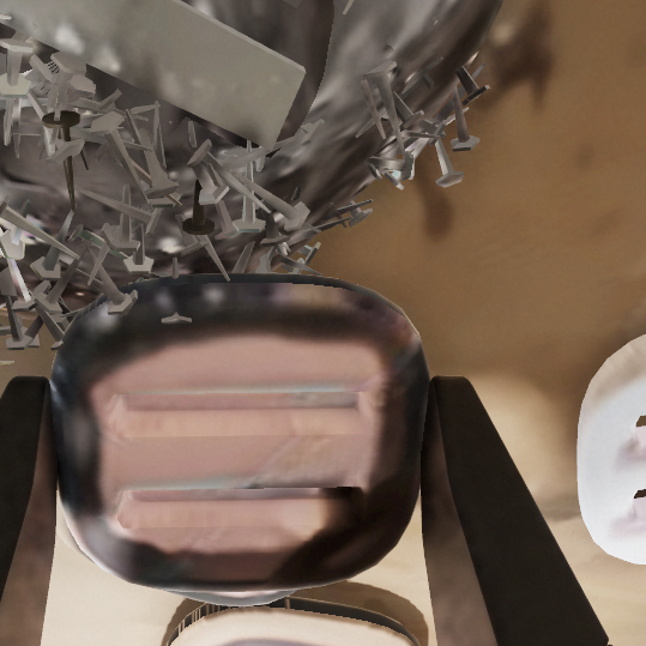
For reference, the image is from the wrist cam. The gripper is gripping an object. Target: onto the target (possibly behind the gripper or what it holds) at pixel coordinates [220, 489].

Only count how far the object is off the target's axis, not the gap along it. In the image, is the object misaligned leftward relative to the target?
No
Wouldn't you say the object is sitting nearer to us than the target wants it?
Yes
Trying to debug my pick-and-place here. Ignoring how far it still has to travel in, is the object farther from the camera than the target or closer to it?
Closer
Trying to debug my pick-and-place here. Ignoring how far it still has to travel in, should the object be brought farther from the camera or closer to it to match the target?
Farther
